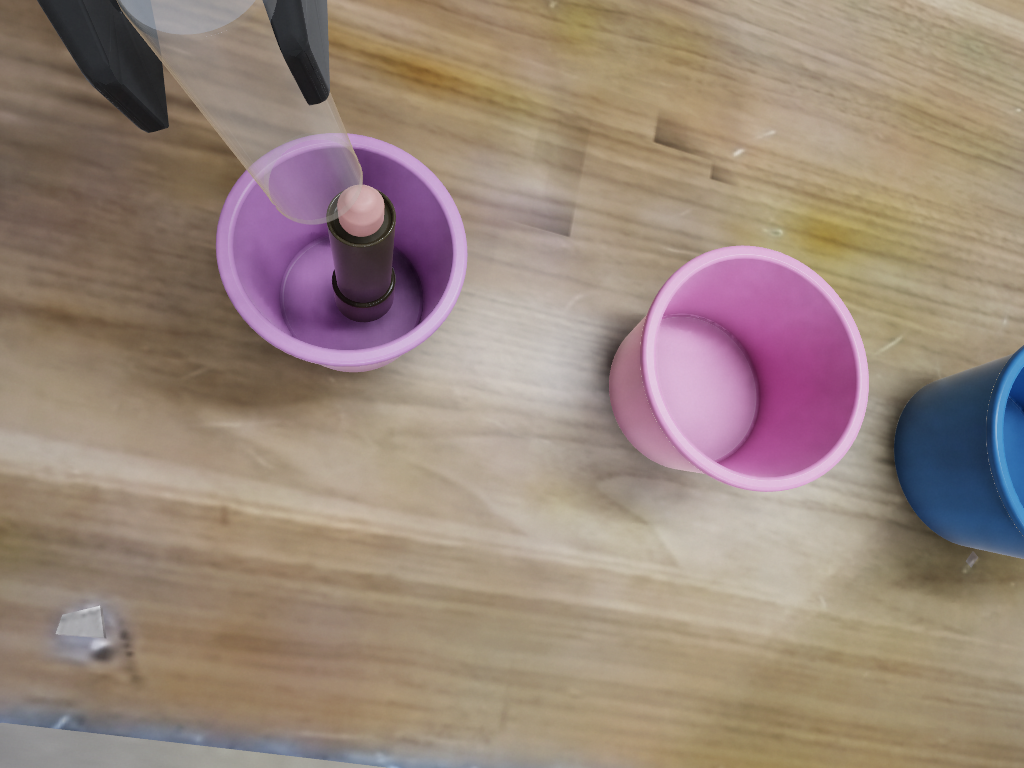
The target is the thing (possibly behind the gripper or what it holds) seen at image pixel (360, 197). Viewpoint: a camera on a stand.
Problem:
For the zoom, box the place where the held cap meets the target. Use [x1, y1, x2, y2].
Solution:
[230, 80, 410, 260]
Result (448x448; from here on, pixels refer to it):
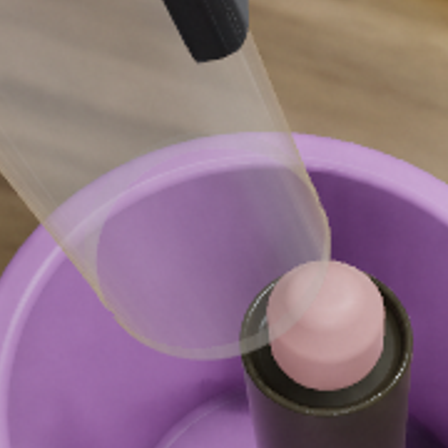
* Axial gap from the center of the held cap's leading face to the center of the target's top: 2 mm
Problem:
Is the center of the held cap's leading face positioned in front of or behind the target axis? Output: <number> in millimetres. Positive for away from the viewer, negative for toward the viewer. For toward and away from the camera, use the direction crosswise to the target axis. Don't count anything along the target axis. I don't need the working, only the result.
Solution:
3
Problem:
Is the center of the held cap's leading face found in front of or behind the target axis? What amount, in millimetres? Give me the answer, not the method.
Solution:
Behind, 3 mm
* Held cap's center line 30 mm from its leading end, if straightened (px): (168, 42)
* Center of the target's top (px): (325, 291)
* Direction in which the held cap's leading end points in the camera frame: [-0.04, 0.12, 0.99]
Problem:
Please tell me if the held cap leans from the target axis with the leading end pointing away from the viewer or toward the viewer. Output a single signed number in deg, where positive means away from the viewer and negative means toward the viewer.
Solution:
1
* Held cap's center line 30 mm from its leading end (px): (94, 59)
